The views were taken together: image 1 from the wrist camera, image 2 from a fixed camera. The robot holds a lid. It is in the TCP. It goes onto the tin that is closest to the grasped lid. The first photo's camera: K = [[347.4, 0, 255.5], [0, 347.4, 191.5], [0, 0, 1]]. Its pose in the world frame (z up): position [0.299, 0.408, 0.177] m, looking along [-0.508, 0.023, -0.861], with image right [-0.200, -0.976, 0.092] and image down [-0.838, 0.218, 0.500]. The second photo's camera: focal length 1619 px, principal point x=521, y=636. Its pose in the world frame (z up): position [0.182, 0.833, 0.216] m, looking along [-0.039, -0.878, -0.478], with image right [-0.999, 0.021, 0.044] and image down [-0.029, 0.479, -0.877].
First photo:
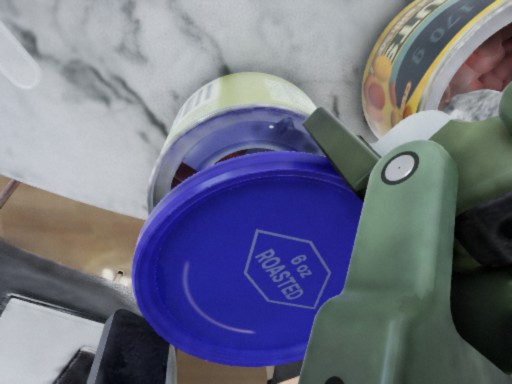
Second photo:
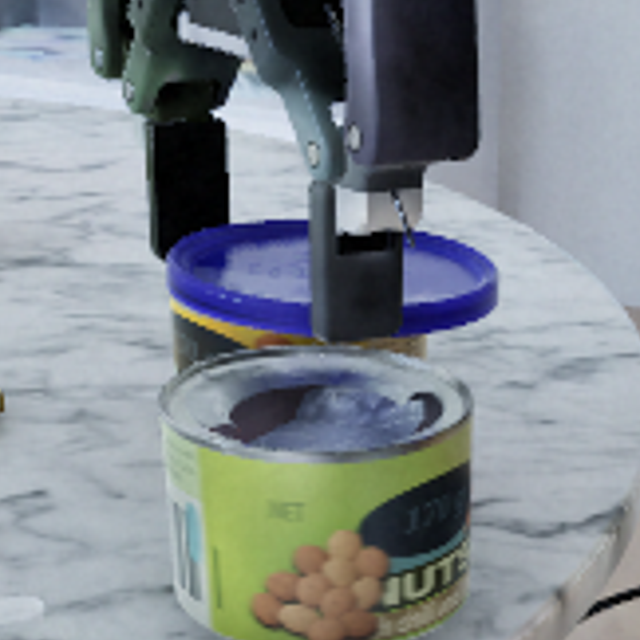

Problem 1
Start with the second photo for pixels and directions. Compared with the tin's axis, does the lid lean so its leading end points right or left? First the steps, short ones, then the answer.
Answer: Leading end at x=334, y=288
10 mm back along its center line: x=335, y=250
If it were straight, that would be at x=334, y=250
The difference has a component of 1.3 px right
At about 3.85 px/mm, that's 1.3 / 3.85 = 0.3 mm
Its rear end leans asin(0.3 / 10) = 2° that way, so its leading end points left
Answer: left

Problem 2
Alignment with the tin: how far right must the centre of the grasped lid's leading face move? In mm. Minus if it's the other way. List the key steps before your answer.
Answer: Leading end at x=334, y=288, tin at x=317, y=394
Gap along the axis ≈ 29.6 mm
Pushed straight on, it lands at x=336, y=393
Its miss has a component of 18.4 px right
Scale that way ≈ 3.69 px/mm
Offset = 18.4 / 3.69 = 5.0 mm
Answer: -5.0

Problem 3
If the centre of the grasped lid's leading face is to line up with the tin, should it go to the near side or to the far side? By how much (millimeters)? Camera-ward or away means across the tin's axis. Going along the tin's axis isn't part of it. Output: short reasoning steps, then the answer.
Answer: The second photo: leading end at x=334, y=288, tin at x=317, y=394
The first photo: leading end at x=270, y=269, tin at x=256, y=209
Let g be the gap along the axis, d the offset away from the second photo's camera, and s the offset to the right in the second photo
s ≈ 5.0 mm
In the second photo it looks 27.9 mm out along the axis: 0.94 g + 0.35 d = 27.9
In the first photo it looks 1.2 mm across the axis (right is positive): 0.99 d + 0.15 s = 1.2
Solving: g = 29.5 mm, d = 0.5 mm
Answer: near side, 0.5 mm
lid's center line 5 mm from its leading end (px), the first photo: x=272, y=280
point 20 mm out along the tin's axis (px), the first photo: x=261, y=240
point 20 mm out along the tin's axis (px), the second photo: x=316, y=323
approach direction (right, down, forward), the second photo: [-0.04, 0.88, 0.48]
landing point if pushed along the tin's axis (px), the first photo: x=261, y=219
